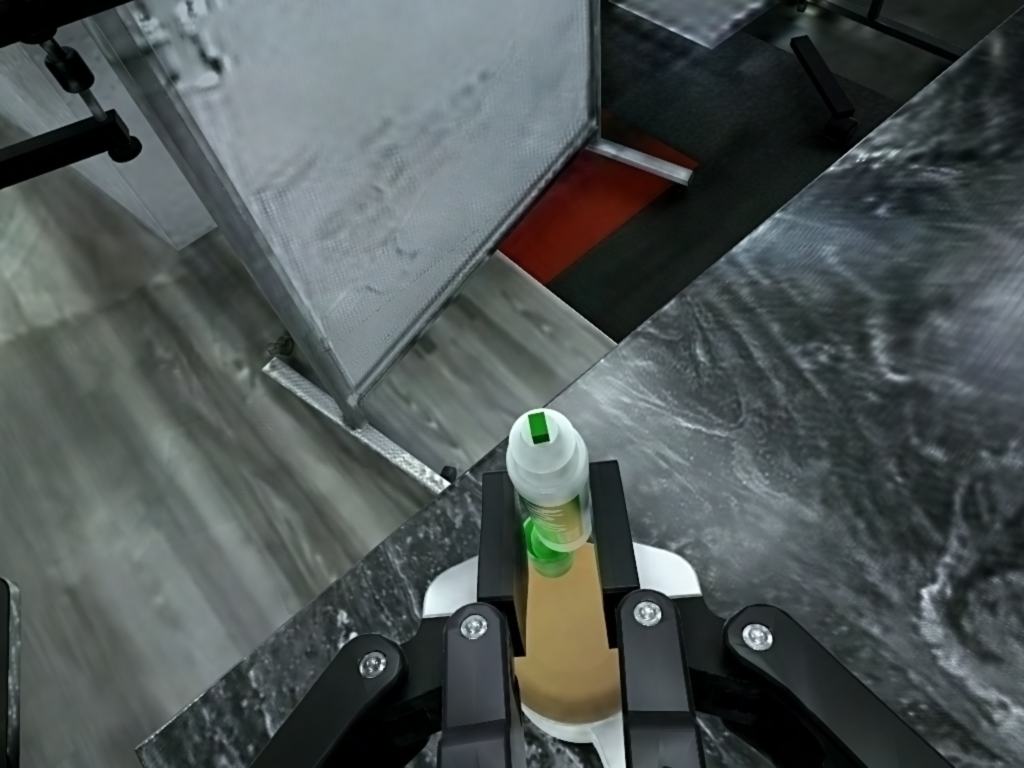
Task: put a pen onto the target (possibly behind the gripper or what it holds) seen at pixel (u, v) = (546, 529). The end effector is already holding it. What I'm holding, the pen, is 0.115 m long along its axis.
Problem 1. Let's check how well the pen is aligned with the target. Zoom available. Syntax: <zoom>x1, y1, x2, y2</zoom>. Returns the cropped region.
<zoom>500, 470, 610, 580</zoom>
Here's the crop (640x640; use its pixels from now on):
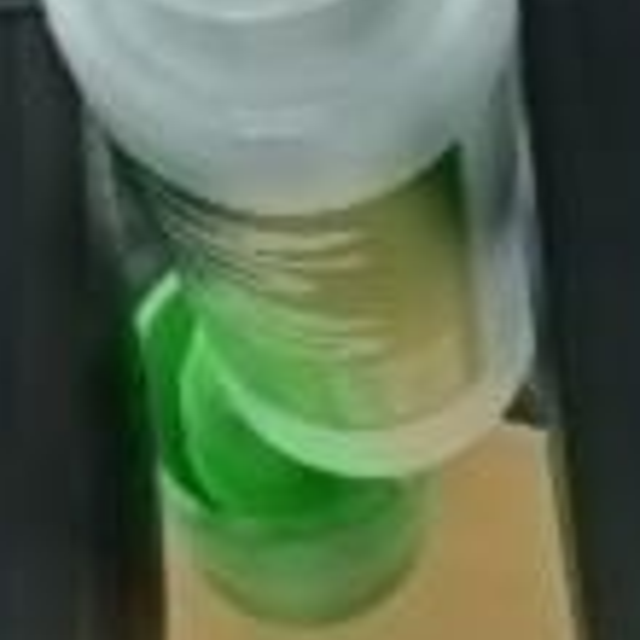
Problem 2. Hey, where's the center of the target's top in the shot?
[269, 348]
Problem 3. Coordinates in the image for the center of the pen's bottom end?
[370, 308]
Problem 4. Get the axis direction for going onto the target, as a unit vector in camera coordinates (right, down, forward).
[0.12, 0.52, 0.84]
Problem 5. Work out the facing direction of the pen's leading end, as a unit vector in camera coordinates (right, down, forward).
[0.11, 0.33, 0.94]
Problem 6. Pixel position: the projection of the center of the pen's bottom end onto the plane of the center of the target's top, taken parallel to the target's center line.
[373, 330]
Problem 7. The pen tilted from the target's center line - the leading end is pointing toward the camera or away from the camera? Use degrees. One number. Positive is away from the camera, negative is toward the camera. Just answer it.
12.1
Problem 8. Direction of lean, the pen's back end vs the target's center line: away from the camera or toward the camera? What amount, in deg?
12.1 degrees toward
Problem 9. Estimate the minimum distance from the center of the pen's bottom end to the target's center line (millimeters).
5.9
